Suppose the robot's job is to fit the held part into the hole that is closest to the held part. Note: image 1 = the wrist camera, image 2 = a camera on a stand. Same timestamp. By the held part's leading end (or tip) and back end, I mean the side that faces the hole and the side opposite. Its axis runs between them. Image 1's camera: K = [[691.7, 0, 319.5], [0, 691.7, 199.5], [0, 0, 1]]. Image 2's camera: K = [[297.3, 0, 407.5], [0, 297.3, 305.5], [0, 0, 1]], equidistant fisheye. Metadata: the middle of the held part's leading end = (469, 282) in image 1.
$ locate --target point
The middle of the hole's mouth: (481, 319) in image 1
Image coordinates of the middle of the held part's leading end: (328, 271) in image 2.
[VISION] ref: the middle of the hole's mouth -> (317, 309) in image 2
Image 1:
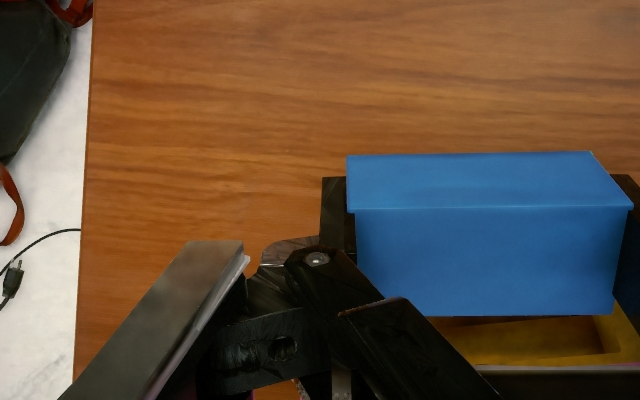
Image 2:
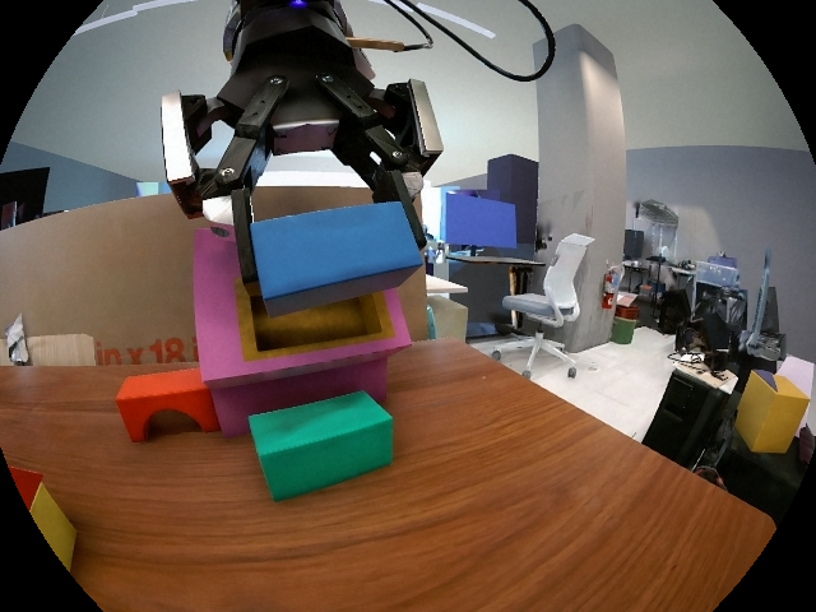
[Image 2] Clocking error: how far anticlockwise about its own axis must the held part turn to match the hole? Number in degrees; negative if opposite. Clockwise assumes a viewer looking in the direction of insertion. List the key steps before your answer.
Across its leading end, its midline runs from (262, 286) to (389, 258)
Matched to the hole, that would run from (261, 280) to (391, 264)
So it's rolled about 5° anticlockwise
=> -5
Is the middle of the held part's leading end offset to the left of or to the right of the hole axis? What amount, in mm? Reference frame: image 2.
1.4 mm left
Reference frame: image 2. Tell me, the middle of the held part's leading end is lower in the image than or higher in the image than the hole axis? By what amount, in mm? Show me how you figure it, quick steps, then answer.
Leading end at (328, 271), hole at (317, 309)
Gap along the axis ≈ 21.0 mm
Pushed straight in, it lands at (317, 290)
Its miss has a component of 18.2 px toward the top of the picture
Scale that way ≈ 1.86 px/mm
Offset = 18.2 / 1.86 = 9.8 mm
=> 9.8 mm higher
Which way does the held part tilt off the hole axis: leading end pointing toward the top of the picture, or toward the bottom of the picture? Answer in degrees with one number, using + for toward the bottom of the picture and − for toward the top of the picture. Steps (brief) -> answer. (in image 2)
Leading end at (328, 271)
20 mm back along its center line: (335, 252)
If it were straight, that would be at (343, 247)
The difference has a component of 6.2 px toward the bottom of the picture
At about 2.17 px/mm, that's 6.2 / 2.17 = 2.9 mm
Its back end leans asin(2.9 / 20) = 8° that way, so its leading end points toward the top of the picture
=> -8
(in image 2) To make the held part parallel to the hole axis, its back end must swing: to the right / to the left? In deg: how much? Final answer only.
8 deg right
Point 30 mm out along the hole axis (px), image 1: (469, 228)
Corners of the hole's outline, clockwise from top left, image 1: (367, 292), (590, 268), (622, 352), (362, 373)
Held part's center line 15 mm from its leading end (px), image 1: (473, 228)
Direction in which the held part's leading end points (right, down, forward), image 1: [0.03, 0.89, 0.45]
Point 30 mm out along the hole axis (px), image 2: (335, 283)
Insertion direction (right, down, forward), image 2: [-0.50, 0.36, 0.79]
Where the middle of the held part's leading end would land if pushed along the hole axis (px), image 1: (477, 344)
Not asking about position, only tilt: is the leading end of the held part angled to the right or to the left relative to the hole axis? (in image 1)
Left
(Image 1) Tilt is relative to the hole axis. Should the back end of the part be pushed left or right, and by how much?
Left, 10°
